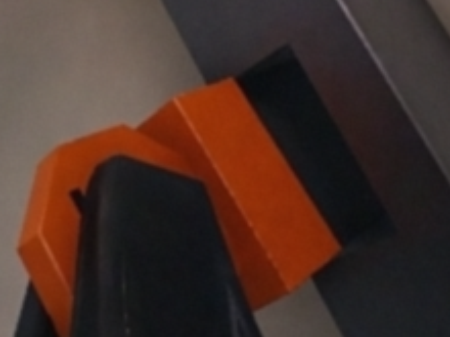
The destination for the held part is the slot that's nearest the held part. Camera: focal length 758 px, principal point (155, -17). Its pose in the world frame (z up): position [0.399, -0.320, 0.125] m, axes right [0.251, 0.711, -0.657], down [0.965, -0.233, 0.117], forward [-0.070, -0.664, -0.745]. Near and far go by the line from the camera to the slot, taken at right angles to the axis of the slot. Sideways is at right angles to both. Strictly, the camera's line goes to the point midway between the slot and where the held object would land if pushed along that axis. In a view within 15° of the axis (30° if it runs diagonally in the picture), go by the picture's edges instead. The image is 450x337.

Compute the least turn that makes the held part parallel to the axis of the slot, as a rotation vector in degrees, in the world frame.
[3, 1, 0]

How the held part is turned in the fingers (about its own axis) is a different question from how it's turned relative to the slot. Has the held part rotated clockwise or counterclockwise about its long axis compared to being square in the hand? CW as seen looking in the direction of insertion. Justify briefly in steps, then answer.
Across its leading end, its midline runs from (206, 98) to (310, 267)
Square in the fingers, that would run from (208, 96) to (307, 268)
So it's rolled about 3° counterclockwise
Answer: Counterclockwise

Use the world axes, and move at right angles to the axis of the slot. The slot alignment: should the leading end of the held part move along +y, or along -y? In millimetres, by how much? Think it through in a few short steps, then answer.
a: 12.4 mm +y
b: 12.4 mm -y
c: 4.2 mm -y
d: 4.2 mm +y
Move down in the image ≈ 0.2 mm, along [0.95, 0.32, 0.00]
Move farther from the camera ≈ -13.0 mm, along [0.32, -0.95, 0.00]
y: 0.2 × 0.32 + -13.0 × -0.95 = 12.4 mm
Answer: a

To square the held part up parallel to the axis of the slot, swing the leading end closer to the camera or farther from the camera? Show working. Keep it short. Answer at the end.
Leading end at (256, 179)
50 mm back along its center line: (93, 269)
If it were straight, that would be at (82, 275)
The difference has a component of 11.8 px closer to the camera
At about 3.86 px/mm, that's 11.8 / 3.86 = 3.1 mm
Its back end leans asin(3.1 / 50) = 4° that way, so its leading end points farther from the camera
Answer: Closer

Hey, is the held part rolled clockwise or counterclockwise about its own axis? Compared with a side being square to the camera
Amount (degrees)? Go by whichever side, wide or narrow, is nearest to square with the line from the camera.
4 degrees counterclockwise

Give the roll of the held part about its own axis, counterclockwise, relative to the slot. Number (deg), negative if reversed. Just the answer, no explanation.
+4

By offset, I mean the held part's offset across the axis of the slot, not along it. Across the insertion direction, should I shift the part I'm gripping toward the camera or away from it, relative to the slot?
I should shift it toward the camera.

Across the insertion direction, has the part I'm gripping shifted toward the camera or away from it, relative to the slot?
It has shifted away from the camera.

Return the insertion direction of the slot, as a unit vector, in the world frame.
[0.00, 0.00, -1.00]

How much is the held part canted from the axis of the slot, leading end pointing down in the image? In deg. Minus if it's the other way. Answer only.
0

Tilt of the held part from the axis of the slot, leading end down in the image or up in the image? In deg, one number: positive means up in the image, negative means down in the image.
0
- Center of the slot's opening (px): (306, 152)
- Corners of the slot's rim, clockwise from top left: (225, 83), (287, 42), (399, 233), (323, 263)
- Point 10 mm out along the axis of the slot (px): (279, 167)
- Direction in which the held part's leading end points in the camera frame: [0.62, -0.08, 0.78]
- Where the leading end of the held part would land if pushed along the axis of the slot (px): (261, 176)
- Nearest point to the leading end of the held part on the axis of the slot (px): (300, 156)
